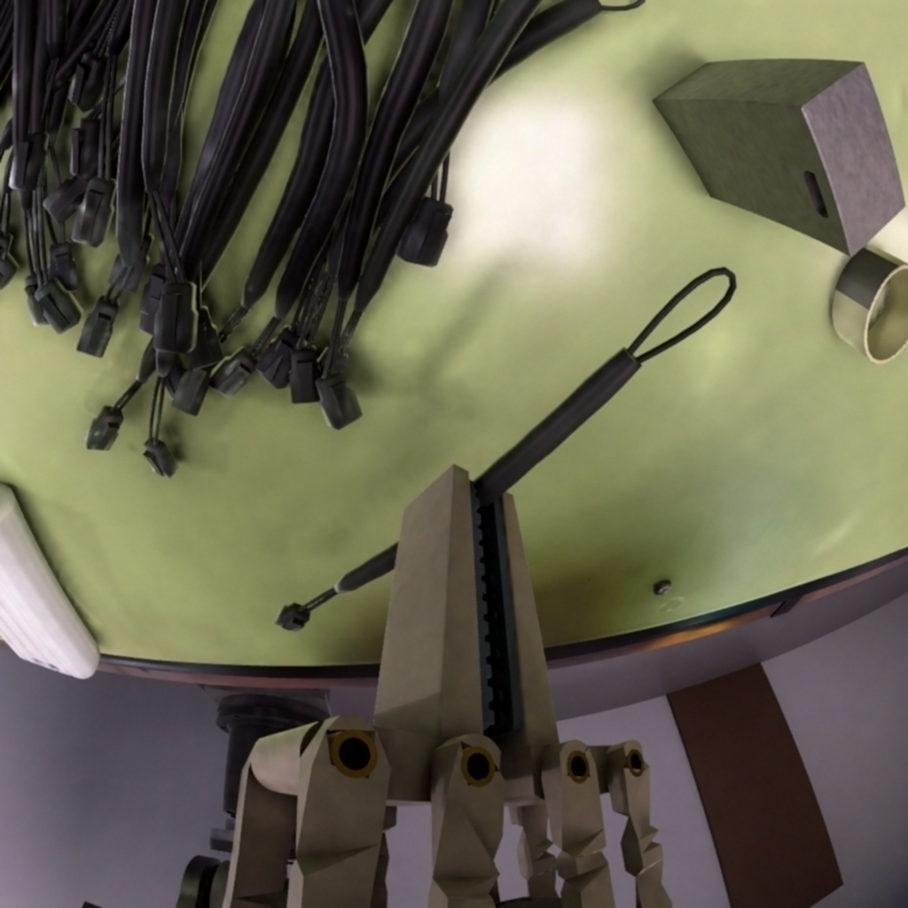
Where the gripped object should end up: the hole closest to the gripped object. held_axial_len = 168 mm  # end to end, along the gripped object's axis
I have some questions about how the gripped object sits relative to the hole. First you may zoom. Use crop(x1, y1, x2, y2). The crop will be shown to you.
crop(570, 70, 880, 380)
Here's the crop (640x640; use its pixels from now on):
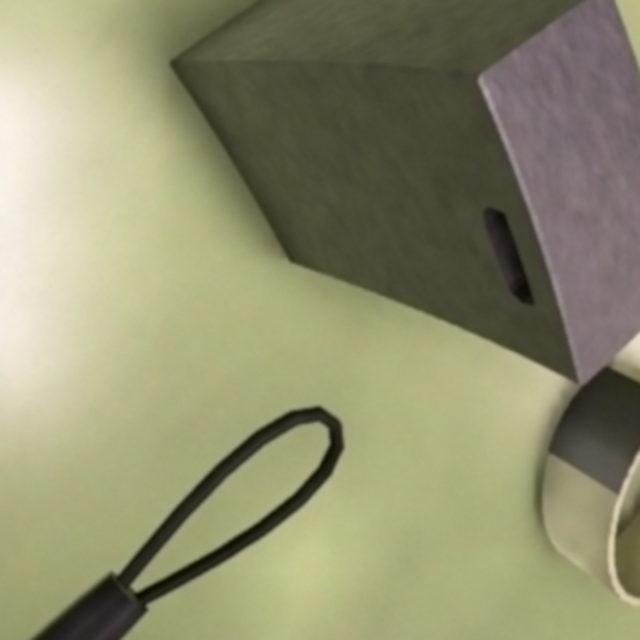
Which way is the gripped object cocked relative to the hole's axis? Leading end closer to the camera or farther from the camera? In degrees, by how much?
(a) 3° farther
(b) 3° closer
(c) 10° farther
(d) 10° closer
d
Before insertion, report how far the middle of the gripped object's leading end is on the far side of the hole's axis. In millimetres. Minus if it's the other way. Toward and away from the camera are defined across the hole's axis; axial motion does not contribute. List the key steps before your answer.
Leading end at (339, 418), hole at (507, 256)
Gap along the axis ≈ 28.4 mm
Pushed straight in, it lands at (533, 257)
Its miss has a component of 19.1 px closer to the camera
Scale that way ≈ 5.15 px/mm
Offset = 19.1 / 5.15 = 3.7 mm
Answer: -3.7
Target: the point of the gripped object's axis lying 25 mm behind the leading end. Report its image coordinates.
(132, 589)
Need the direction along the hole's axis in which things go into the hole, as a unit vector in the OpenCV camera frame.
[0.72, -0.58, -0.37]
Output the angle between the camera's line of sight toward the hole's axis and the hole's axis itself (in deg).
56°
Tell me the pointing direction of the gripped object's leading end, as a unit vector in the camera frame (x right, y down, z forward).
[0.65, -0.55, -0.52]
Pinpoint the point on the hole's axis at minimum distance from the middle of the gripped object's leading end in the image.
(318, 412)
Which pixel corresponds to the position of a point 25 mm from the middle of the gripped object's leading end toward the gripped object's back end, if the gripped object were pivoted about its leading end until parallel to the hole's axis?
(129, 587)
